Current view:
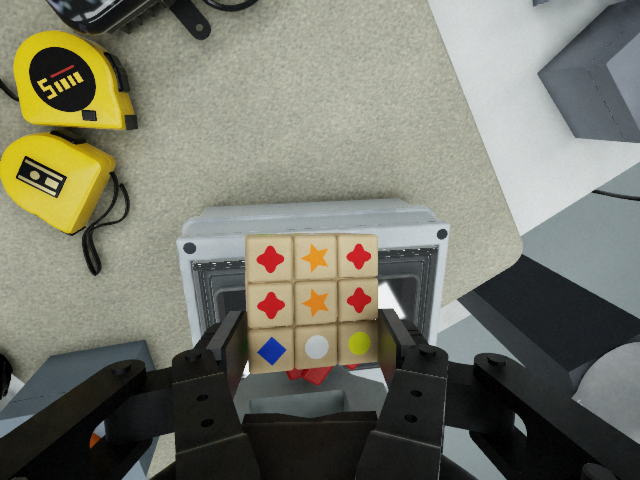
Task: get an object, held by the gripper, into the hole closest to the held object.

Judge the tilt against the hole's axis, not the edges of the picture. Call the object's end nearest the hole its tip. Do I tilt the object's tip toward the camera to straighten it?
No.

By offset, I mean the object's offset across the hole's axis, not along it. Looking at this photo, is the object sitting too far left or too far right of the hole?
It's sitting too far right.

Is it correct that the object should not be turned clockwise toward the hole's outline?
No

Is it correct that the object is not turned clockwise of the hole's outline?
Yes

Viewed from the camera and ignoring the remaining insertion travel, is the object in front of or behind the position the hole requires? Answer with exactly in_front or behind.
behind

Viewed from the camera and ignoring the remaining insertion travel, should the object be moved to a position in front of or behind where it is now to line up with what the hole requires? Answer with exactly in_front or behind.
in_front

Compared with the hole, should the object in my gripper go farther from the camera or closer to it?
It should go closer to the camera.
